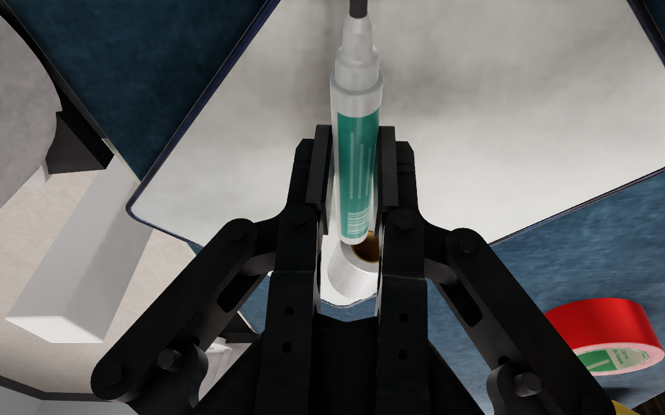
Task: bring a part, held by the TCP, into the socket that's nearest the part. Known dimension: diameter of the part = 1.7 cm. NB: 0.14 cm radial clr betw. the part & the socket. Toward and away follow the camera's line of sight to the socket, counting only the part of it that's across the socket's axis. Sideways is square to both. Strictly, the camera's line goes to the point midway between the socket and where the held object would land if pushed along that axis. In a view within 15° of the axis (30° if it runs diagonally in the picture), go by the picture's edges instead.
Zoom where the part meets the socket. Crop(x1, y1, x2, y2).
crop(280, 140, 460, 320)
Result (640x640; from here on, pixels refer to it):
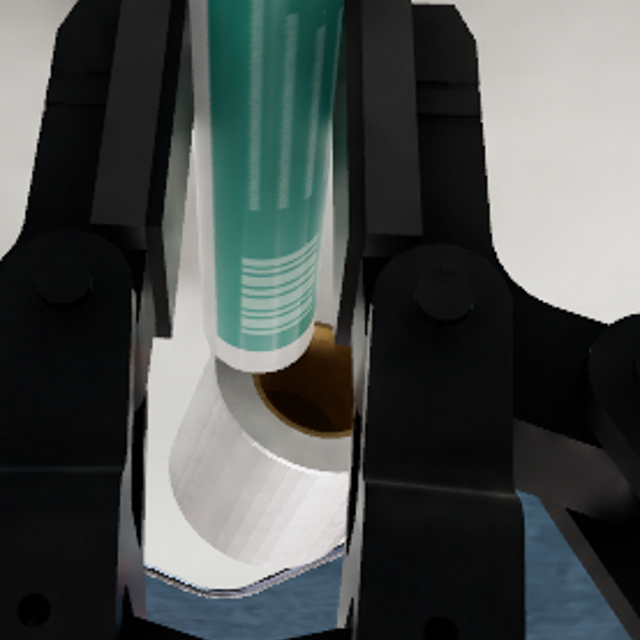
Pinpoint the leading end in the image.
[258, 323]
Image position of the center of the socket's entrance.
[318, 377]
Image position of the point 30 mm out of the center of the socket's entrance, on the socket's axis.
[381, 263]
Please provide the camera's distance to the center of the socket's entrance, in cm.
21.5 cm
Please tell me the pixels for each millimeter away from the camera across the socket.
5.1
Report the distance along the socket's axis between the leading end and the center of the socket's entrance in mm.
7 mm
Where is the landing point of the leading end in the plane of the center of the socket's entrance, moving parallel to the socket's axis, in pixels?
[246, 349]
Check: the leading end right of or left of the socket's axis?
Left
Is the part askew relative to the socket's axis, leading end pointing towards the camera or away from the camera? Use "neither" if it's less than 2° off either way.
Away
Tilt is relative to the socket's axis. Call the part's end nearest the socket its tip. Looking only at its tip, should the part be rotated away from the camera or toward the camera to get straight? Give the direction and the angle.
Toward the camera, 13.3°
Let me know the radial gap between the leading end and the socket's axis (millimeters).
12
